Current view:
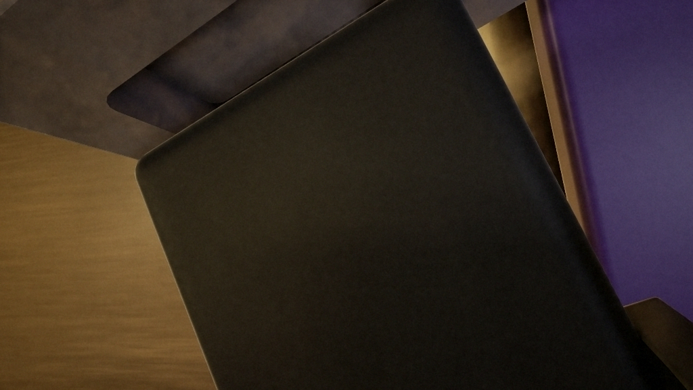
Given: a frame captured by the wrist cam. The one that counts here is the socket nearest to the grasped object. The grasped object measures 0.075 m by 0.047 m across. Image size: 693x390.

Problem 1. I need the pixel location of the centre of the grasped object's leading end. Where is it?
(306, 98)
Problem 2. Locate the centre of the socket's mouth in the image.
(291, 62)
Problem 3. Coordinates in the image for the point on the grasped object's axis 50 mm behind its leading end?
(393, 289)
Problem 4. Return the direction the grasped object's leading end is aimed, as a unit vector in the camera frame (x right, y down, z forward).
[-0.41, -0.90, 0.12]
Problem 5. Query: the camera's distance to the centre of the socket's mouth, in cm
10.5 cm
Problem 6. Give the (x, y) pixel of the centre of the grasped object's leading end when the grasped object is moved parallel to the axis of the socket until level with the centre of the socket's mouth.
(291, 62)
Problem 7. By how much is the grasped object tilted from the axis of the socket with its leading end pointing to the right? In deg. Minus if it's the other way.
-2
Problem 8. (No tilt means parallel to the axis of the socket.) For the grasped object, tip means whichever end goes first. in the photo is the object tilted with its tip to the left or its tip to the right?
left
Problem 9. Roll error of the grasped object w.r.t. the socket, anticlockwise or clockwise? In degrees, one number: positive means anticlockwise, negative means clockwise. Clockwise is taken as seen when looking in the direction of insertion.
+1
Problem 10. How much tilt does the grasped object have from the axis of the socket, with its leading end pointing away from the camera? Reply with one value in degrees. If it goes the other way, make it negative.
-10
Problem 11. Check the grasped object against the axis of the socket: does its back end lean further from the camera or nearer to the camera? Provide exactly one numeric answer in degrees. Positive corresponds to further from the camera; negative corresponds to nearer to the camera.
+10
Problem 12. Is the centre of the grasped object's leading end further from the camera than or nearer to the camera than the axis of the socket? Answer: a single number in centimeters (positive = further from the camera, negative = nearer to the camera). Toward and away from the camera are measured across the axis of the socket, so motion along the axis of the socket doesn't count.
0.0
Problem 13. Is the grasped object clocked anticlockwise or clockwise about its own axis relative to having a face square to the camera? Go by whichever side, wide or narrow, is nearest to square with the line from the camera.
anticlockwise
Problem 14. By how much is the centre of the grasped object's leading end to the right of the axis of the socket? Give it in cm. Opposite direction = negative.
0.0
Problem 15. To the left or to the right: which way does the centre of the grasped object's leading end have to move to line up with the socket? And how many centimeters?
0.0 cm
